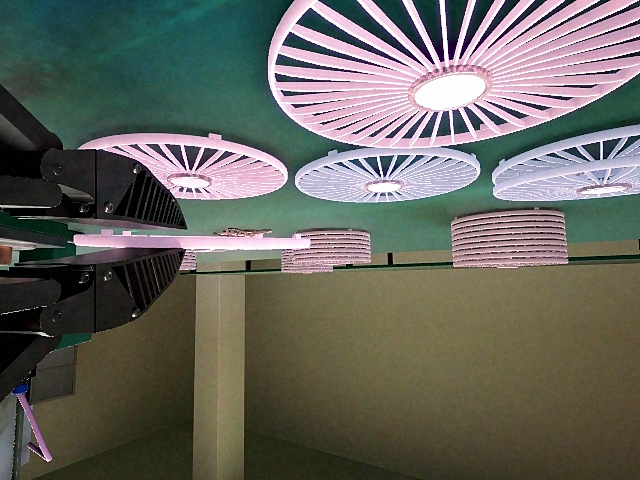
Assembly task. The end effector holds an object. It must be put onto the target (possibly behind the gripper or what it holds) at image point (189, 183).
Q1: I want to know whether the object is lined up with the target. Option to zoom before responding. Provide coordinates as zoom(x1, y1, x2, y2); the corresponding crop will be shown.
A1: zoom(60, 30, 340, 310)
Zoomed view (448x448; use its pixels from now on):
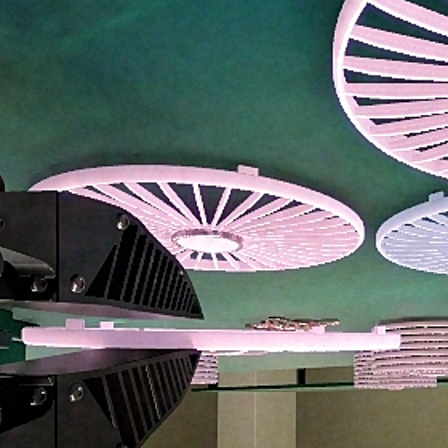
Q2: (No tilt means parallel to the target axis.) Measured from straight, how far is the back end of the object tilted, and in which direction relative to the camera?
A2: 7°, away from the camera
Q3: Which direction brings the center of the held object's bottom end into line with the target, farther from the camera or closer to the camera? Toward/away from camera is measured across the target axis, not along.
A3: farther
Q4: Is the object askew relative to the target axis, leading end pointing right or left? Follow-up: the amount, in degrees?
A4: 0 degrees
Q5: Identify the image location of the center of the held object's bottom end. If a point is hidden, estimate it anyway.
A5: [228, 323]
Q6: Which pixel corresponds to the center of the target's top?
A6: [207, 245]
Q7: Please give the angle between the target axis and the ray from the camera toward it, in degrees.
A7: 76 degrees
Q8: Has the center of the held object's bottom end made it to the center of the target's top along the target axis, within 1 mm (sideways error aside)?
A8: no
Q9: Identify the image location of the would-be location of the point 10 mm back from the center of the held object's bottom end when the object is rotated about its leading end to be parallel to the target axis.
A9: [228, 347]
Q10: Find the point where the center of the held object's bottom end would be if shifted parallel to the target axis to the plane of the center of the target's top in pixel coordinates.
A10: [230, 231]
